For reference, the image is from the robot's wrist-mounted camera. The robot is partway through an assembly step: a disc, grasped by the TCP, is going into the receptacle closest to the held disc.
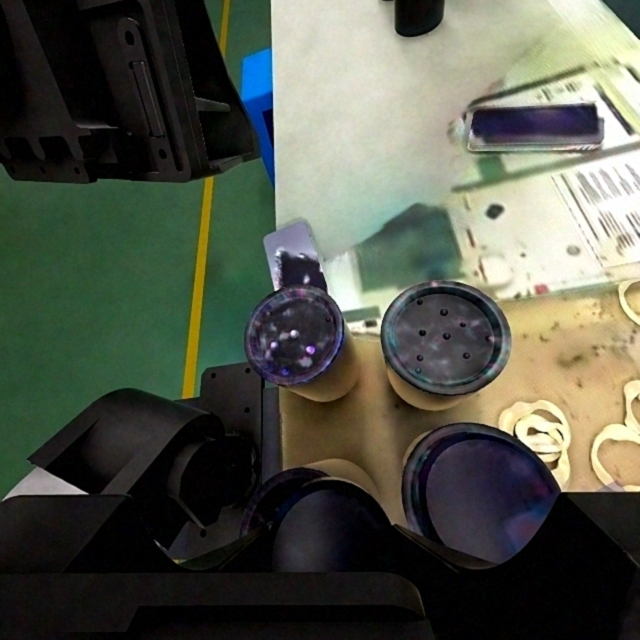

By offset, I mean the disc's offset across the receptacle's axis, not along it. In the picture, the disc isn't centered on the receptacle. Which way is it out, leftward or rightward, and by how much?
Rightward, 18.3 mm

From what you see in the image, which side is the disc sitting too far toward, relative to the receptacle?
The right

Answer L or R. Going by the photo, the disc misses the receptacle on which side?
R

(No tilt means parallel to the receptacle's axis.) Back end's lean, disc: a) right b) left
a

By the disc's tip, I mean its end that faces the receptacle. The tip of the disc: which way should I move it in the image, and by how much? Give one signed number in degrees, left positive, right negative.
-14°

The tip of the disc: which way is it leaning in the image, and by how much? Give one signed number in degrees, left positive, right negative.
14°

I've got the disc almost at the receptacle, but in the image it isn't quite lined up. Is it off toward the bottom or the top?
top

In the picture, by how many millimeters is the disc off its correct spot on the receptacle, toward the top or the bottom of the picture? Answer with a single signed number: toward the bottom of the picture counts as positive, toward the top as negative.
-3.9 mm

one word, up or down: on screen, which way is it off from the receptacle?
up
